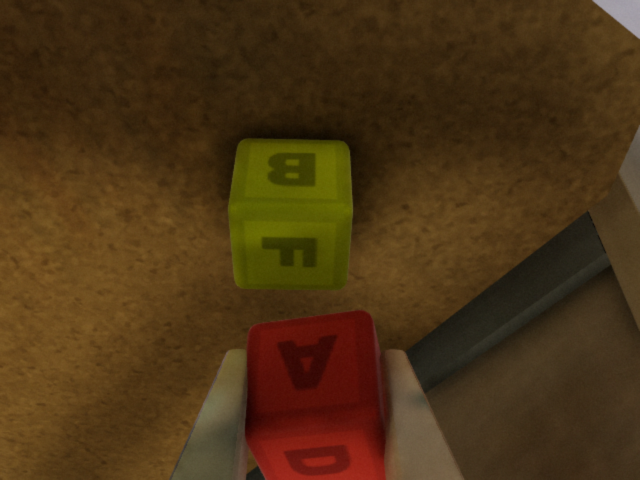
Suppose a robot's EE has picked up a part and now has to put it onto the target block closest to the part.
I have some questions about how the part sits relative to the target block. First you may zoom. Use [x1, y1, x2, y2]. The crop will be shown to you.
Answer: [170, 110, 540, 480]
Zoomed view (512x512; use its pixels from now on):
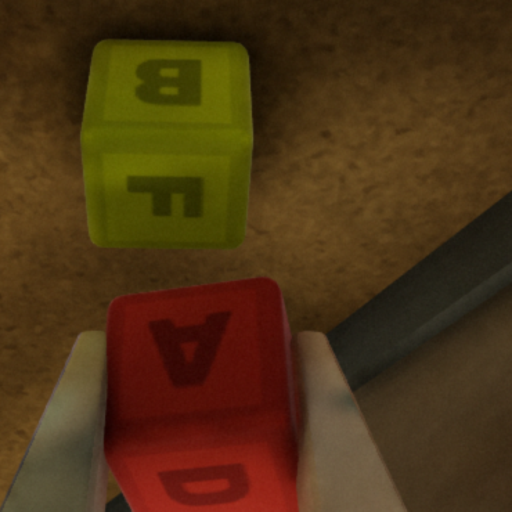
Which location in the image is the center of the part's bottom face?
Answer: [207, 331]
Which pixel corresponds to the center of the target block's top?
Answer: [166, 200]
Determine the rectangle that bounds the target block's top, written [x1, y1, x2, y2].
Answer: [83, 139, 248, 253]
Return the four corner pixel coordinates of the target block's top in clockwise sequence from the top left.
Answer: [83, 139], [248, 143], [240, 253], [92, 251]
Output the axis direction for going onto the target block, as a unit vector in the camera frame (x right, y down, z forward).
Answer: [0.00, -0.69, 0.72]
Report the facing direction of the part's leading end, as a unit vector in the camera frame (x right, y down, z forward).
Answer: [-0.01, -0.69, 0.72]
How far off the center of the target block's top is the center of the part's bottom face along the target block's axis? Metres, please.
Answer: 0.019 m
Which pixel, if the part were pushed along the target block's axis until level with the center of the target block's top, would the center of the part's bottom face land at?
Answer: [207, 262]
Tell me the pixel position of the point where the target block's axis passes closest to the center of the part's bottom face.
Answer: [163, 269]
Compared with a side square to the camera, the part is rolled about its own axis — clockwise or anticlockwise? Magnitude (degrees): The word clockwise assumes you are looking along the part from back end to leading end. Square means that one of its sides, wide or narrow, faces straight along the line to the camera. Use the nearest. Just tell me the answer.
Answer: Anticlockwise, 11 degrees
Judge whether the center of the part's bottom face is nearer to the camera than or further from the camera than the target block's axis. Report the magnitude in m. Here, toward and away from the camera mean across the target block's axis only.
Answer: Further, 0.019 m
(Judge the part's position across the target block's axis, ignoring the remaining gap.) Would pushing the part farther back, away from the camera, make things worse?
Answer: Yes
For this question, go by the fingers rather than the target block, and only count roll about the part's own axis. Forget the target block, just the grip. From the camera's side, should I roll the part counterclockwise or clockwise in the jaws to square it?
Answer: clockwise
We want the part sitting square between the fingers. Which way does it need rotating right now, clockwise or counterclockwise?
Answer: It needs rotating clockwise, by 12°.
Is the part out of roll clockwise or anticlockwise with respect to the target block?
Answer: Anticlockwise
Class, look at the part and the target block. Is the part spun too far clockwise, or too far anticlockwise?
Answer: anticlockwise
